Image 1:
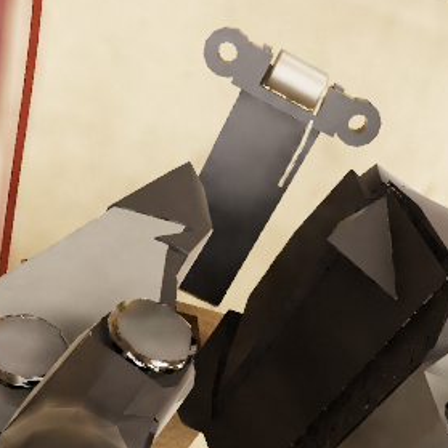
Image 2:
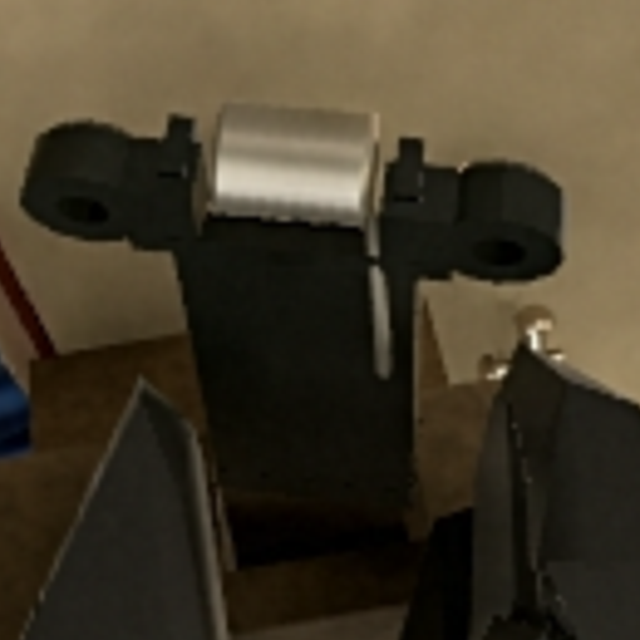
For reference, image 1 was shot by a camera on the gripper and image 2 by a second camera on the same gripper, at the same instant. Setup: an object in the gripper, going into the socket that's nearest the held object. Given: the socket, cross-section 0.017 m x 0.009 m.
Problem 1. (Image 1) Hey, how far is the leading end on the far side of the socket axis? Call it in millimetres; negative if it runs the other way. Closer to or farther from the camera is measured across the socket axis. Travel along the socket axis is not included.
0.1
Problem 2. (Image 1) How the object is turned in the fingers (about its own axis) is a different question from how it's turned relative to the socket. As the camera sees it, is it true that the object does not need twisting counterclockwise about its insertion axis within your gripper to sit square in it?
No
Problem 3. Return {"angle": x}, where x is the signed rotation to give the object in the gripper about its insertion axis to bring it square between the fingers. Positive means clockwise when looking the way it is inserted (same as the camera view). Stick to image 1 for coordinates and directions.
{"angle": -11}
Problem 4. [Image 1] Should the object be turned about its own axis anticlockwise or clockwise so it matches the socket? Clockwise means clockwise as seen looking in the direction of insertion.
Anticlockwise
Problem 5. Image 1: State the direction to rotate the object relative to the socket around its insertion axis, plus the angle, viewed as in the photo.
counterclockwise, 16°
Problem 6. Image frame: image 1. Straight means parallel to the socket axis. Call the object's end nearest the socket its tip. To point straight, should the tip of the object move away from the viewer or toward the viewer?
away
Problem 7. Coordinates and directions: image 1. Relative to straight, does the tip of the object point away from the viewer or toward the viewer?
toward
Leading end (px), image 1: (183,287)
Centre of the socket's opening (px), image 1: (162,321)
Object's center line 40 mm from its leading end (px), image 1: (280,109)
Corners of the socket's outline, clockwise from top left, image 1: (124,296), (197,316), (201,346), (123,327)
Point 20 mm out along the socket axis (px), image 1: (203,251)
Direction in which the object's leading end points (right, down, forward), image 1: [-0.45, 0.78, 0.43]
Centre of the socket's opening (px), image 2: (320,499)
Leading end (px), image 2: (321,463)
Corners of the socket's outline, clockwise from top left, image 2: (212,463), (411,430), (431,537), (226,571)
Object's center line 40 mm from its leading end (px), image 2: (300,207)
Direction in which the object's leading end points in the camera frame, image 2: [0.03, 0.61, 0.79]
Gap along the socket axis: 10.2 mm
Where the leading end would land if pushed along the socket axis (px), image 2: (324,499)
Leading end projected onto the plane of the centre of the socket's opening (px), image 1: (163,321)
